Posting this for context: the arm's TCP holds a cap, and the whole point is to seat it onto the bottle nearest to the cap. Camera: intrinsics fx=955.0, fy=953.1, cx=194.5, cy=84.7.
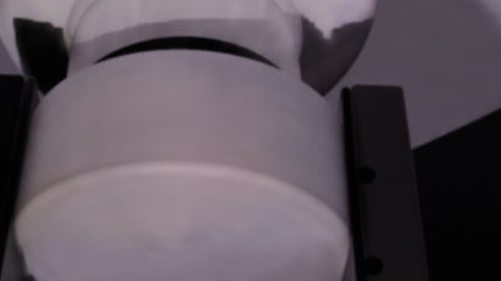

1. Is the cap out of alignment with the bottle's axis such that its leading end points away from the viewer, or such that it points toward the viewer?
toward

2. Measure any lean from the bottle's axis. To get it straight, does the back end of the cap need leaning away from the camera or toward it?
Toward the camera

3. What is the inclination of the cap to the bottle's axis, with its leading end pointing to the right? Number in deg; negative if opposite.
2.4
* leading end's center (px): [187, 155]
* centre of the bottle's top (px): [183, 127]
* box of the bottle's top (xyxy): [61, 36, 306, 203]
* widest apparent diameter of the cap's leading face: 319 px
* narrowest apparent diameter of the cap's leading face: 186 px
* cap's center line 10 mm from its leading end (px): [183, 225]
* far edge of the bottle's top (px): [184, 204]
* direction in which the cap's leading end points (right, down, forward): [0.04, -0.77, 0.64]
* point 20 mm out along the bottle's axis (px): [183, 258]
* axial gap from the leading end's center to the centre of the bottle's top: 4.5 mm
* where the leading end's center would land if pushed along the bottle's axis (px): [187, 128]
